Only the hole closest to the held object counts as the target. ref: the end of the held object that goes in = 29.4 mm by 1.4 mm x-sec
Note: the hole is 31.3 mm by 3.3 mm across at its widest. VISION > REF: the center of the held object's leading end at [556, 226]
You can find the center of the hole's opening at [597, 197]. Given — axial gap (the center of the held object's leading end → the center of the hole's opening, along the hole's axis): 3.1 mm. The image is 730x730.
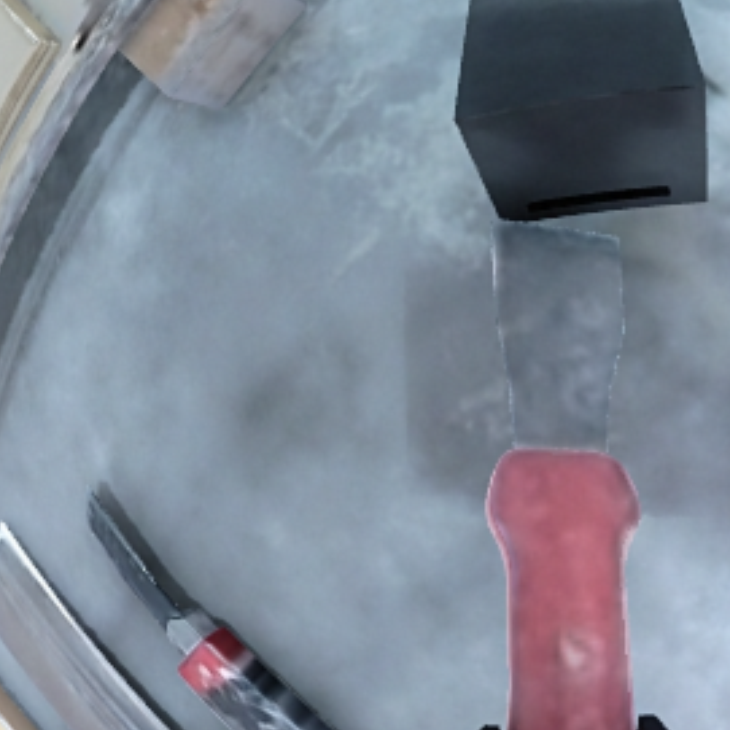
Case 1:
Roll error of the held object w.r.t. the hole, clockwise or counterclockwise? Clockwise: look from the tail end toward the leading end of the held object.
Clockwise
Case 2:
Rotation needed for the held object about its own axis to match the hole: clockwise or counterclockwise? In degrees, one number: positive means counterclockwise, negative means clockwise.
26
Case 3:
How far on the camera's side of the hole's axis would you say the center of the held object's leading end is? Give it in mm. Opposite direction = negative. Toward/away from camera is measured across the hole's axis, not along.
-6
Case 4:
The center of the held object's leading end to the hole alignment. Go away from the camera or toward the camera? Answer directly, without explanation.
Toward
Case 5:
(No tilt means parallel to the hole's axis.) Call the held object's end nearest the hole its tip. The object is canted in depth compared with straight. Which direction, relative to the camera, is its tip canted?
Toward the camera
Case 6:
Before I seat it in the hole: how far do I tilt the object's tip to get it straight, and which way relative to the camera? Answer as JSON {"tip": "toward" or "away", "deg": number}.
{"tip": "away", "deg": 3}
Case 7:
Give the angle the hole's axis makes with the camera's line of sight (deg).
47 degrees
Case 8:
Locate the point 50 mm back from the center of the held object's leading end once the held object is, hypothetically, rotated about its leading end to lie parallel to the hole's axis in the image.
[561, 429]
